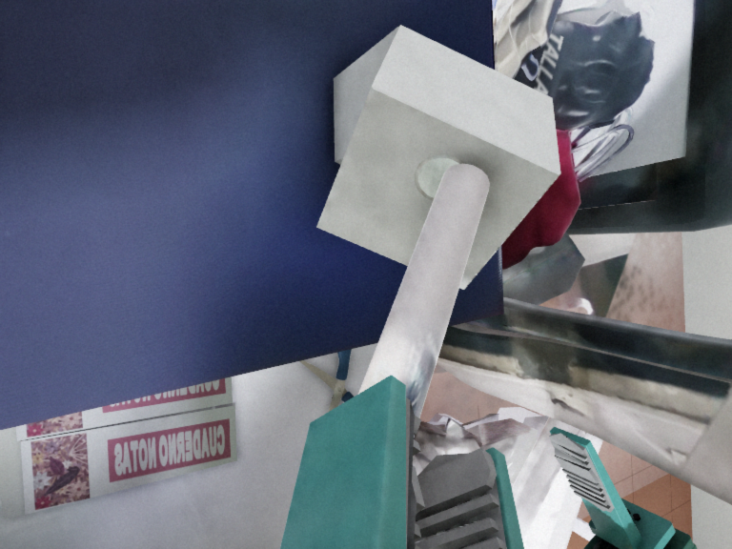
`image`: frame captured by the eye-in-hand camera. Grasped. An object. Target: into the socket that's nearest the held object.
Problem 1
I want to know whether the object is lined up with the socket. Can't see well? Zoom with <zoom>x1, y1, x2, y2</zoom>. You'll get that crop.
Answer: <zoom>320, 100, 570, 350</zoom>
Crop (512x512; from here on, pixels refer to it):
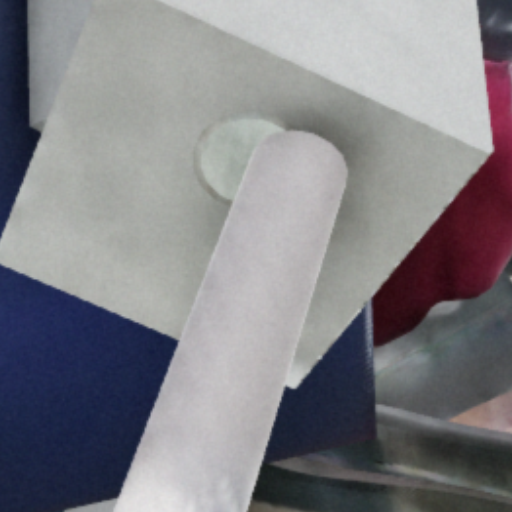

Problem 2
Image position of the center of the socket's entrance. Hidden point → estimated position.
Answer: (250, 163)

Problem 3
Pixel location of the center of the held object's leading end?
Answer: (298, 168)

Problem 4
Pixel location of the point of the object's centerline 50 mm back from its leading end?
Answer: (214, 413)

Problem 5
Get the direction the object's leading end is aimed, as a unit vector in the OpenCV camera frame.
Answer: [0.34, -0.77, 0.54]

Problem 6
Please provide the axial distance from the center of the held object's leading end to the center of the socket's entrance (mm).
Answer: 4 mm

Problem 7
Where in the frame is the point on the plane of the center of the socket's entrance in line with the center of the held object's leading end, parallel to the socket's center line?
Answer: (300, 154)

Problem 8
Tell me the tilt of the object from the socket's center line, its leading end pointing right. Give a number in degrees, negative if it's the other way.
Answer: 8

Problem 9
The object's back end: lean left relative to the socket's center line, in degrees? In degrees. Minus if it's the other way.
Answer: 8

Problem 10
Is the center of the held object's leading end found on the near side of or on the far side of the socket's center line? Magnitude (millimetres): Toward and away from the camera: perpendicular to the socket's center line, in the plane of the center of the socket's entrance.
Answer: Near side, 3 mm

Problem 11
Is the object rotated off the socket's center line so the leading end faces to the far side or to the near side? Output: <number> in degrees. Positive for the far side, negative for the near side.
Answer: -9
